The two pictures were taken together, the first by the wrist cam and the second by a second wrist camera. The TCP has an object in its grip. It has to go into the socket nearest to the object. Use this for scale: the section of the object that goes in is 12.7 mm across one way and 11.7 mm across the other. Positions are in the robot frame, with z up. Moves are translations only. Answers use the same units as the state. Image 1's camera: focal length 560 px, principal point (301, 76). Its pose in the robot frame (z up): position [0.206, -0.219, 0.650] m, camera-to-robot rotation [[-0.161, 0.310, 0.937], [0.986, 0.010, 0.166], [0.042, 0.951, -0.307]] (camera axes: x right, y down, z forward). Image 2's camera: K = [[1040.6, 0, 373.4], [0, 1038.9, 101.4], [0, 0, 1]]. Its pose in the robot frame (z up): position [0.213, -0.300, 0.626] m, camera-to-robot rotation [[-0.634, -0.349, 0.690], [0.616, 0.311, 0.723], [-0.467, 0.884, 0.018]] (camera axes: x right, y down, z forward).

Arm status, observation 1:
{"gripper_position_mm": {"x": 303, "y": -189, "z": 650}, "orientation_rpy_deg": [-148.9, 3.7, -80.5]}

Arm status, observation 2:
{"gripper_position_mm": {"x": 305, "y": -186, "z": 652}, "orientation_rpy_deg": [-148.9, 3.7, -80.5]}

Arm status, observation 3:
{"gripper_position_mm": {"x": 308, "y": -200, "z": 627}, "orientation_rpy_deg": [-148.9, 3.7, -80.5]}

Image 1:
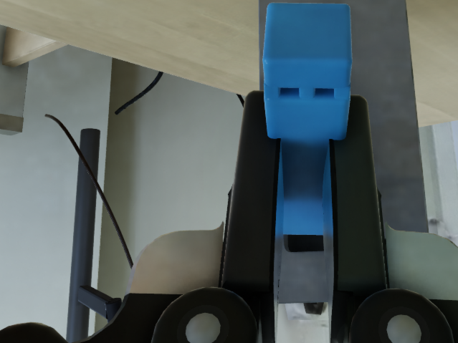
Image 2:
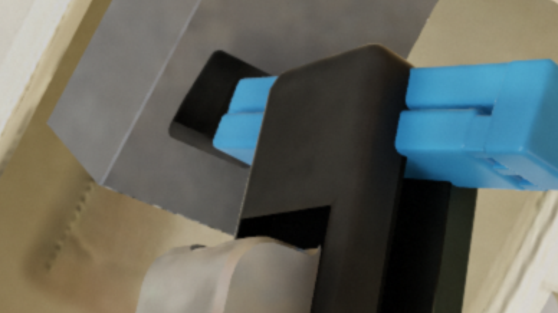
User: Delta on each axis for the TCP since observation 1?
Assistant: {"x": 5, "y": -11, "z": -23}
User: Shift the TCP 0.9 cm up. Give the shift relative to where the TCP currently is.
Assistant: {"x": 0, "y": 0, "z": 9}
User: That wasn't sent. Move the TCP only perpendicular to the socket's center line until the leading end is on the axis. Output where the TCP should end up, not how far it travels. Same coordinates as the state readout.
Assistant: {"x": 307, "y": -197, "z": 627}
